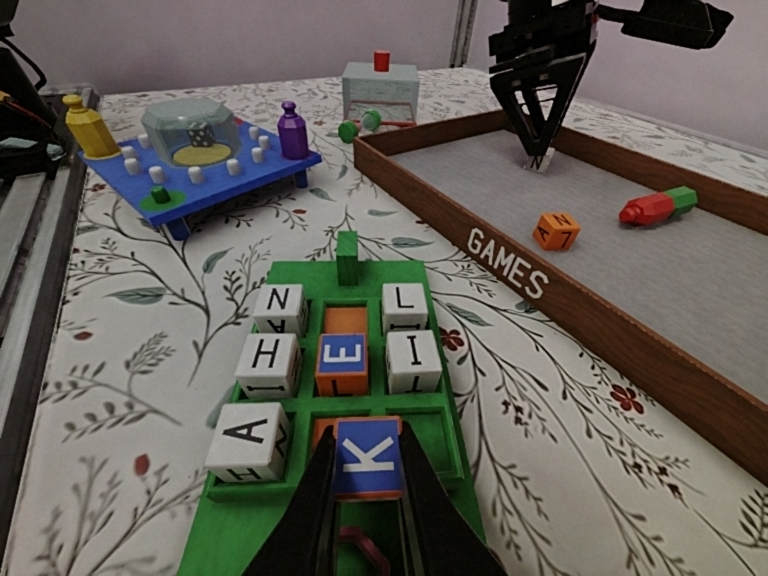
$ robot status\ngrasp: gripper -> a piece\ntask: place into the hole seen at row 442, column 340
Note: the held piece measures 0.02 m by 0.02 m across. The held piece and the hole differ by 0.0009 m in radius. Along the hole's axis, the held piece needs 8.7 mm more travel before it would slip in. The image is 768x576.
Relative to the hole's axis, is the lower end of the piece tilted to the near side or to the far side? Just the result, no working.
far side
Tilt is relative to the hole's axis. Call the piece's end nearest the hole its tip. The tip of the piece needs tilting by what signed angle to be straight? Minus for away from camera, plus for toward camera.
+7°
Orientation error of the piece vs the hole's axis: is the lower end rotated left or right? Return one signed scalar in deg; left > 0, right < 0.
-1
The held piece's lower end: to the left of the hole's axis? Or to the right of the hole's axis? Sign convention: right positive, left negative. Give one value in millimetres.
+8.8
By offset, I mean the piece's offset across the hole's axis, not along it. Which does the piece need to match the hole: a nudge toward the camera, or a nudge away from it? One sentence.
It needs a nudge away from the camera.
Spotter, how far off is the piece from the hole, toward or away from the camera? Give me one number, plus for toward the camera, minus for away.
+11.2 mm
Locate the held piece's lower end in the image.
x=368, y=464
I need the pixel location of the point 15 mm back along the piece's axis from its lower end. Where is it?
x=368, y=456
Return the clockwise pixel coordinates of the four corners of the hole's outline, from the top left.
x=311, y=411, x=371, y=409, x=373, y=476, x=304, y=480
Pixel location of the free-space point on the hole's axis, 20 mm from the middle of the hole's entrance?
x=336, y=421
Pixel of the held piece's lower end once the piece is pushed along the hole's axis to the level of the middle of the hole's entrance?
x=368, y=471
